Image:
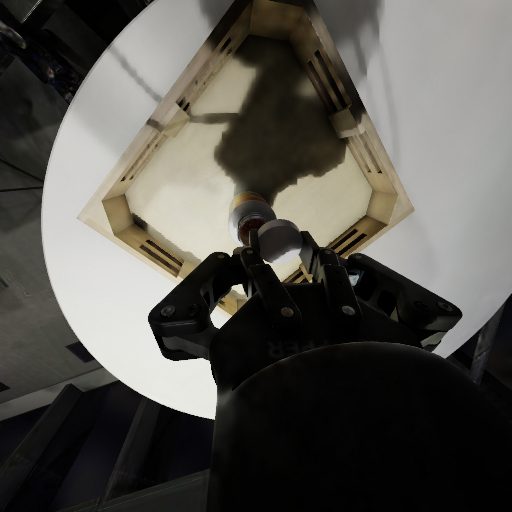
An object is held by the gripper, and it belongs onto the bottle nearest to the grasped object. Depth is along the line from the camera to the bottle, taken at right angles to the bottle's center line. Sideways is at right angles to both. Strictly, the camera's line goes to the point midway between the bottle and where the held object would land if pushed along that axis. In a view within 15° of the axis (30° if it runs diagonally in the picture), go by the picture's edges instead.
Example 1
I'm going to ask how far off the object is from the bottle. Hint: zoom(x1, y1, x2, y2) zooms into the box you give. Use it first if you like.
zoom(210, 170, 350, 310)
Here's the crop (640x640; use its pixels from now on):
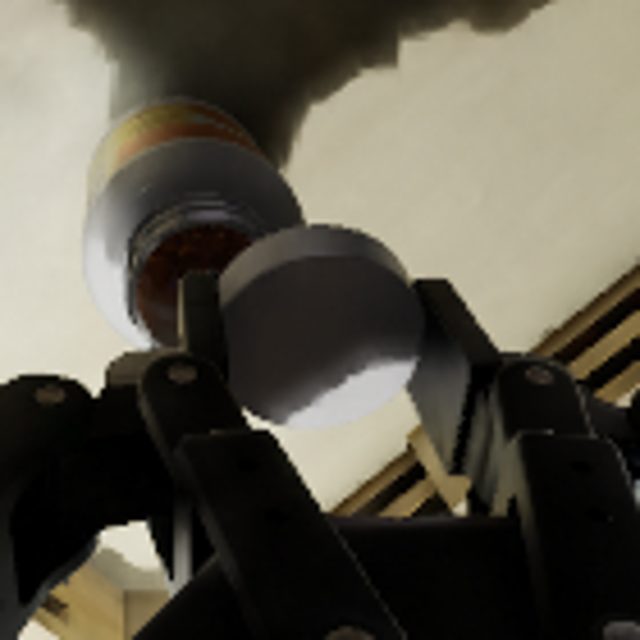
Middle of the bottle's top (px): (207, 295)
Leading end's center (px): (310, 316)
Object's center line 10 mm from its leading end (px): (317, 345)
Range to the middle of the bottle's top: 19.2 cm
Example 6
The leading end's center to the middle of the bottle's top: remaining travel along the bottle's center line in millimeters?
Can't tell exactly at this size: probably 8 to 28 mm. A closer look would settle it.
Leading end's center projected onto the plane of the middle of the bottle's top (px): (289, 278)
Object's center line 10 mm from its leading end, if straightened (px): (321, 336)
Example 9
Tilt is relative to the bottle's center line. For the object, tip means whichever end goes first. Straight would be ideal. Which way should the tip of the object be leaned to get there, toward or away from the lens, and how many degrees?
Away from the lens, 9°
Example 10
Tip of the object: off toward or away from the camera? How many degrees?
Toward, 9°
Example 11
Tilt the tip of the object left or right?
Left
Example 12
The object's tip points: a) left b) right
b
